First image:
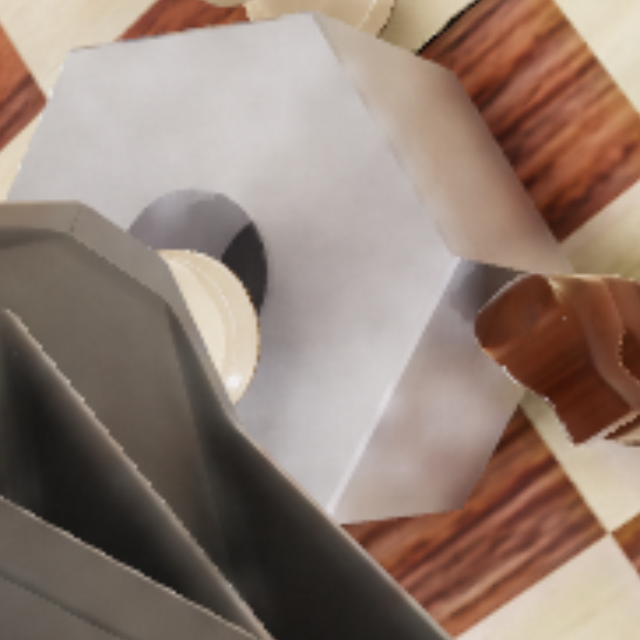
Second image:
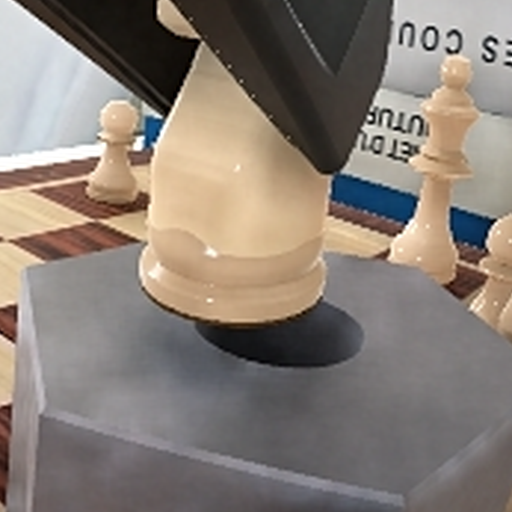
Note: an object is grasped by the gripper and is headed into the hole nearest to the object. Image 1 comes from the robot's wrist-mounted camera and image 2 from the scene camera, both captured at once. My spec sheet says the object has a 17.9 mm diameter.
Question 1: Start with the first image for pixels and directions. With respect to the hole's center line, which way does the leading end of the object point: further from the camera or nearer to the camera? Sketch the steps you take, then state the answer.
If it were straight, the object would be seen about 31° from end-on
It's seen about 29° from end-on
Its tail end leans 31 - 29 = 2° nearer to the camera, so its leading end points further from the camera
So: further
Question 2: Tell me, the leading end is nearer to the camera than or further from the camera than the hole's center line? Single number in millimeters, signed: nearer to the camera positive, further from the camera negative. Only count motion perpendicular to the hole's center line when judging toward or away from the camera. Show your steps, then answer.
The first image: leading end at (182, 339), hole at (189, 276)
The second image: leading end at (231, 283), hole at (278, 324)
Let g be the gap along the axis, d the offset away from the first image's camera, and s the offset downward in the first image
s ≈ 6.4 mm
In the first image it looks -0.1 mm out along the axis: 0.51 g + 0.86 d - 0.03 s = -0.1
In the second image it looks 3.2 mm out along the axis: 0.91 g + 0.41 d - 0.12 s = 3.2
Solving: g = 5.9 mm, d = -3.4 mm
So: 3.4
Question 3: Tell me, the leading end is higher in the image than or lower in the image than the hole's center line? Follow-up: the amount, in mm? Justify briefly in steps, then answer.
Leading end at (182, 339), hole at (189, 276)
Gap along the axis ≈ 5.9 mm
Pushed straight in, it lands at (211, 341)
Its miss has a component of 61.7 px toward the bottom of the picture
Scale that way ≈ 9.6 px/mm
Offset = 61.7 / 9.6 = 6.4 mm
So: lower, 6.4 mm
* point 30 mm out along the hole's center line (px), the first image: (20, 254)
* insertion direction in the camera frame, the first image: [0.51, 0.00, 0.86]
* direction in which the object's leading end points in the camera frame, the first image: [0.48, -0.08, 0.87]
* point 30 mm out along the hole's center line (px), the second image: (321, 35)
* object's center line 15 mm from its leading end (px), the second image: (243, 133)
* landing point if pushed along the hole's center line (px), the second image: (223, 337)
